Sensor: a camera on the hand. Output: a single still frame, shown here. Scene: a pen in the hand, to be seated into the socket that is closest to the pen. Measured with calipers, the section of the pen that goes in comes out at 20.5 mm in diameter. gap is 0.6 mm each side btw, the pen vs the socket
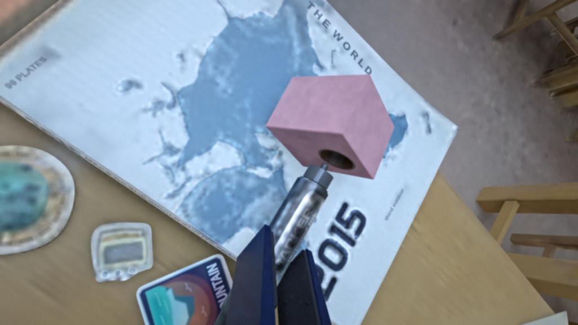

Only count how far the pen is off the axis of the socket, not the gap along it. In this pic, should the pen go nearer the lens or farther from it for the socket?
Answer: Farther
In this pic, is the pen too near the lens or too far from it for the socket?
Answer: Too near
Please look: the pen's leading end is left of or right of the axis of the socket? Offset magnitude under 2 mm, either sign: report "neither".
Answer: left
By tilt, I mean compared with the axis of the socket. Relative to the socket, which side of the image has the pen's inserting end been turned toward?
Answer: Right
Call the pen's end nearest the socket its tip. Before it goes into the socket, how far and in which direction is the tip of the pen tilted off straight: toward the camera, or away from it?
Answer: 8° toward the camera
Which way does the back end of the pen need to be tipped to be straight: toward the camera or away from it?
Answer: The back end needs to be tipped toward the camera.
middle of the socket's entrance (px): (336, 159)
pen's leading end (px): (326, 162)
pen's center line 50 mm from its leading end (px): (282, 238)
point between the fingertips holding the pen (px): (274, 255)
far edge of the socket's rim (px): (333, 165)
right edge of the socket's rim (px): (352, 167)
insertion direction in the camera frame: [0.42, -0.85, 0.31]
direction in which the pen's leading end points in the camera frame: [0.51, -0.84, 0.17]
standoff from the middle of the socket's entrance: 8.0 mm
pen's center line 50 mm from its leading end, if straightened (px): (290, 242)
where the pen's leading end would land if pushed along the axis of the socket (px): (331, 151)
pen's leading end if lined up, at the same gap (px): (331, 171)
